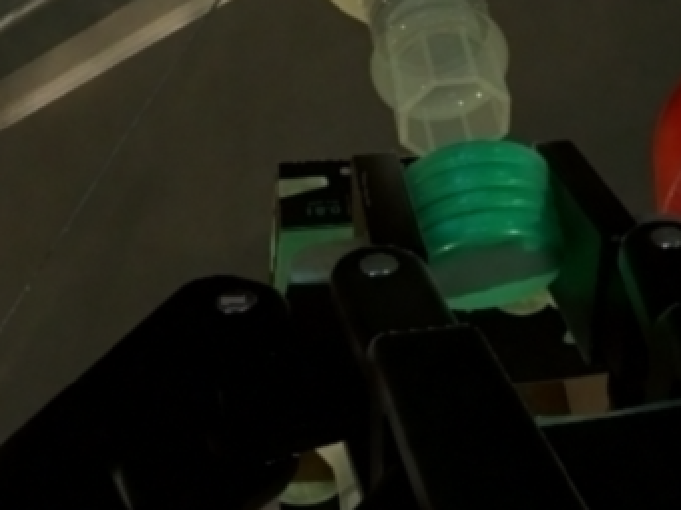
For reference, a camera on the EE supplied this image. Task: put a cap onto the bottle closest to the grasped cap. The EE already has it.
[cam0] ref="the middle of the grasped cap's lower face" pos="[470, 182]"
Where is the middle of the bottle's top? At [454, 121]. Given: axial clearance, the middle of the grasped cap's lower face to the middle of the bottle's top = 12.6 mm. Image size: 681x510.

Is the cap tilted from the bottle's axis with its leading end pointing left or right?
right
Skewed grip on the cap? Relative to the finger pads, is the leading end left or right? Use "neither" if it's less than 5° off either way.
neither
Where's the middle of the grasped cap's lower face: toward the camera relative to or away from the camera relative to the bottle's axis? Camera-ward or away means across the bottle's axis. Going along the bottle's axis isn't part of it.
away
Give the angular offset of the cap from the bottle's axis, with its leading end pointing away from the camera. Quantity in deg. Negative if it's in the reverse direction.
-14
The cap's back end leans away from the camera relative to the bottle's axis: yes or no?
yes
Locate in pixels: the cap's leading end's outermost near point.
[459, 140]
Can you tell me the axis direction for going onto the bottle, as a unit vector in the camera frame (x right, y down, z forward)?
[-0.07, -0.58, 0.81]
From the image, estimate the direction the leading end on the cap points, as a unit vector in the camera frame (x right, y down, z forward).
[-0.08, -0.77, 0.64]
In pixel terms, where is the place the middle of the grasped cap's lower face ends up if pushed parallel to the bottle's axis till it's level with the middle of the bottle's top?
[458, 131]
